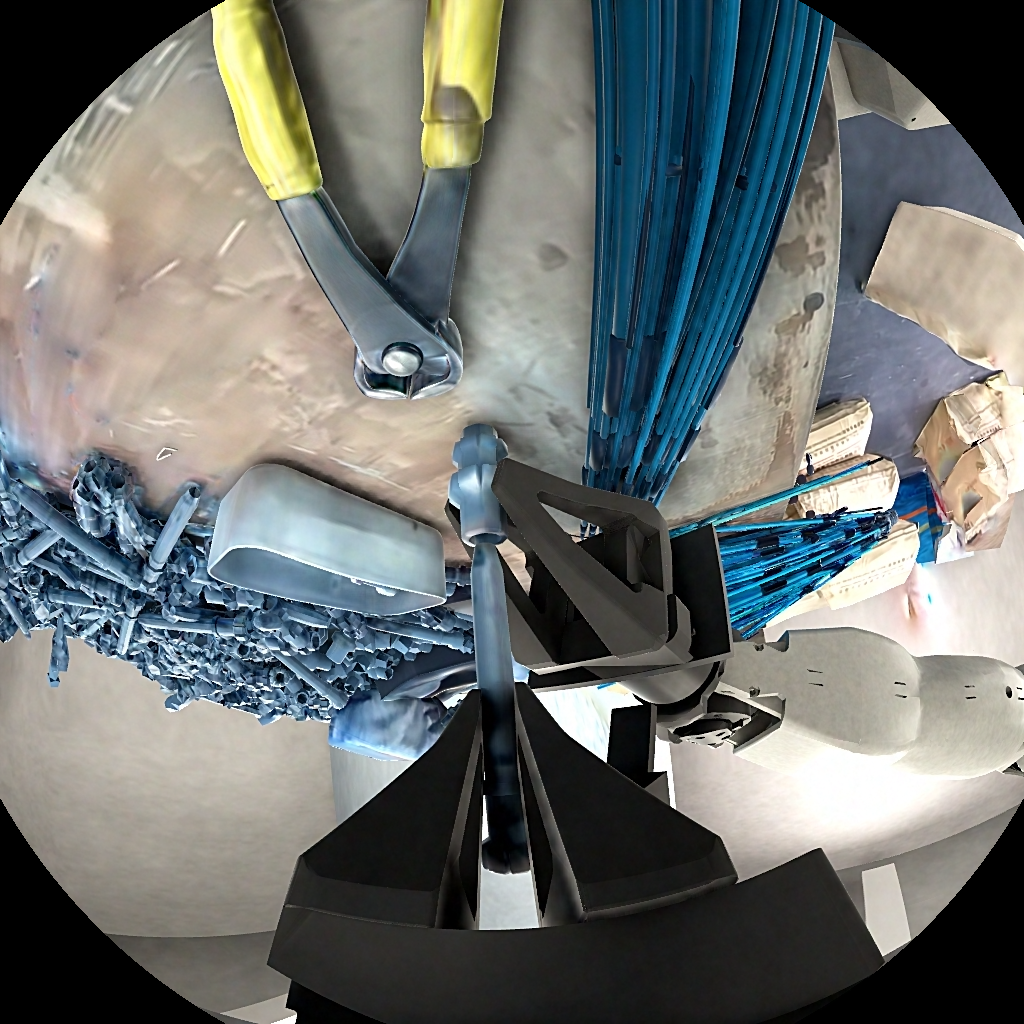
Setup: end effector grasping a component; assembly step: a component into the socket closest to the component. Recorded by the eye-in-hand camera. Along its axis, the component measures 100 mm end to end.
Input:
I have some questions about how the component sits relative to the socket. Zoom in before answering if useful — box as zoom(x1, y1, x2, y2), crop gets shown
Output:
zoom(400, 490, 560, 650)
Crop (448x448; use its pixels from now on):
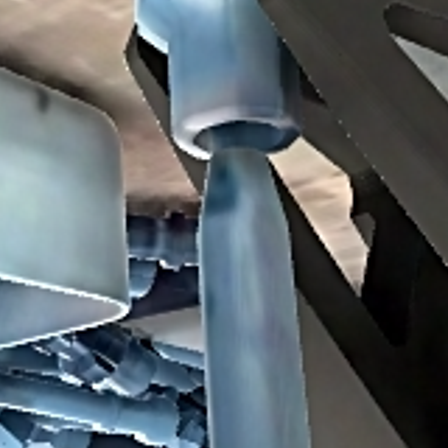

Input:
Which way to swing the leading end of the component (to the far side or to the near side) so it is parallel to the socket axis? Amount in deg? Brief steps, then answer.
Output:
If it were straight, the component would be seen about 69° from end-on
It's seen about 65° from end-on
Its tail end leans 69 - 65 = 4° to the near side, so its leading end points to the far side
Answer: Near side, 4°

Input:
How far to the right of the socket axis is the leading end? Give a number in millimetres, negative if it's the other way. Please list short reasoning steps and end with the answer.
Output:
Leading end at (237, 159), socket at (238, 138)
Gap along the axis ≈ 1.8 mm
Pushed straight in, it lands at (236, 145)
Its miss has a component of 3.0 px left
Scale that way ≈ 8.6 px/mm
Offset = 3.0 / 8.6 = 0.3 mm
Answer: -0.3

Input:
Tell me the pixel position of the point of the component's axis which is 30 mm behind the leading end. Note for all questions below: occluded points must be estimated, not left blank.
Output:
(257, 412)

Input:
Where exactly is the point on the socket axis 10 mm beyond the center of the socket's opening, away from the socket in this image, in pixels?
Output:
(245, 220)

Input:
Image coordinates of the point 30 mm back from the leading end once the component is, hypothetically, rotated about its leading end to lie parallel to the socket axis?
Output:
(258, 415)

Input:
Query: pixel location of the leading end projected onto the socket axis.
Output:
(239, 152)
